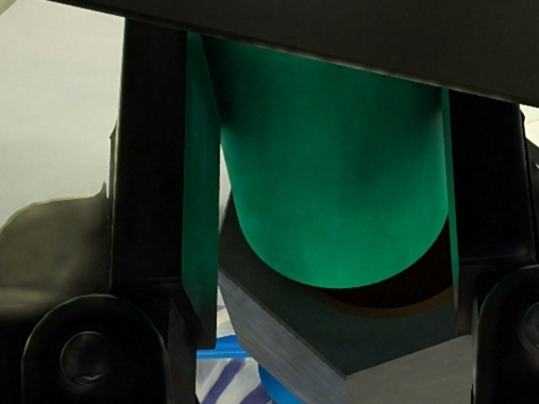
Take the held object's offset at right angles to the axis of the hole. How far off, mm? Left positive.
5.3 mm

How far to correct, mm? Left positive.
-5.3 mm

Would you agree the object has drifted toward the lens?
Yes

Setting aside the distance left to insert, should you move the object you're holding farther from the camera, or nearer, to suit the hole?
Farther

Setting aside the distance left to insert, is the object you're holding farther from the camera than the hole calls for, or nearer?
Nearer

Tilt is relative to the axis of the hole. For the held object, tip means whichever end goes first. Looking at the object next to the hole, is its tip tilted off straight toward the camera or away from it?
Its tip is tilted off toward the camera.

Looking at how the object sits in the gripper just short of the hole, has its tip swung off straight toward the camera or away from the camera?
Its tip has swung 9.9° toward the camera.

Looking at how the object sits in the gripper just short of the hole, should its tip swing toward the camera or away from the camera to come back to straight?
Its tip should swing 9.9° away from the camera.
